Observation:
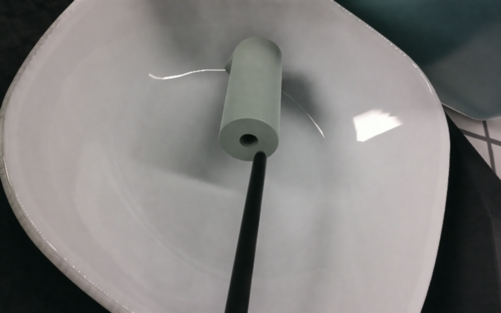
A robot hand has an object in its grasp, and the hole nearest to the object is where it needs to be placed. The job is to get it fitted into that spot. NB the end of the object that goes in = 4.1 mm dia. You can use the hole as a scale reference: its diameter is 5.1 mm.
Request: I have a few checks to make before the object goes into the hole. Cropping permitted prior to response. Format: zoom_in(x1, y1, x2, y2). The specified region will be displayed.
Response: zoom_in(180, 110, 300, 230)
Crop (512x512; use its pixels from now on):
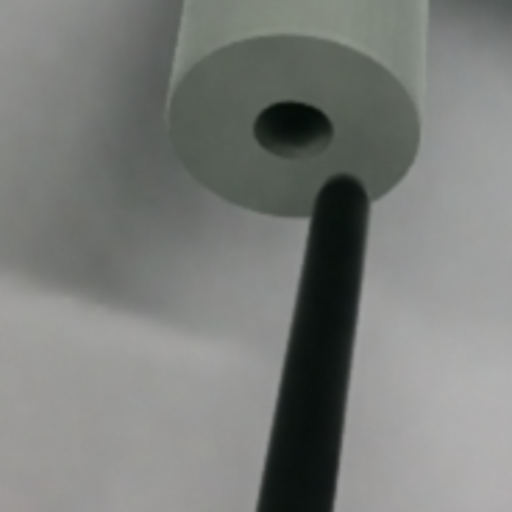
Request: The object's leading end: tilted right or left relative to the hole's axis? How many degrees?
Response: right, 3.2°
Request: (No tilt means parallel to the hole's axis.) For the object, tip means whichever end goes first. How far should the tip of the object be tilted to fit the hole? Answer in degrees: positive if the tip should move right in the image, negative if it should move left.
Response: -3.2°
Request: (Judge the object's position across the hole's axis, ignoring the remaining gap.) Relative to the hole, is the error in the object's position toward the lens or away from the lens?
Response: Away from the lens
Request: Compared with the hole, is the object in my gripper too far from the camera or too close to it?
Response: It's too far from the camera.
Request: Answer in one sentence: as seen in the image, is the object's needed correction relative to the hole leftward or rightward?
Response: Its needed correction is leftward.
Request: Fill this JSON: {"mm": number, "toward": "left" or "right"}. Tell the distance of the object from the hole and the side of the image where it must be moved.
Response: {"mm": 3.7, "toward": "left"}
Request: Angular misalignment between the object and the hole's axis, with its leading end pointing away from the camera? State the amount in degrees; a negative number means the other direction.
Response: +1.6
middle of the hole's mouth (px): [293, 130]
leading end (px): [345, 185]
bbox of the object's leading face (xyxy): [318, 165, 373, 205]
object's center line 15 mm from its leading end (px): [318, 361]
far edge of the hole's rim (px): [291, 159]
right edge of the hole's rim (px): [333, 134]
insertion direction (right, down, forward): [0.07, -0.72, 0.70]
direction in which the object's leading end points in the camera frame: [0.13, -0.69, 0.71]
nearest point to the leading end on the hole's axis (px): [290, 161]
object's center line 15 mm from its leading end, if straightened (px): [331, 367]
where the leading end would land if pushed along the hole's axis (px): [348, 155]
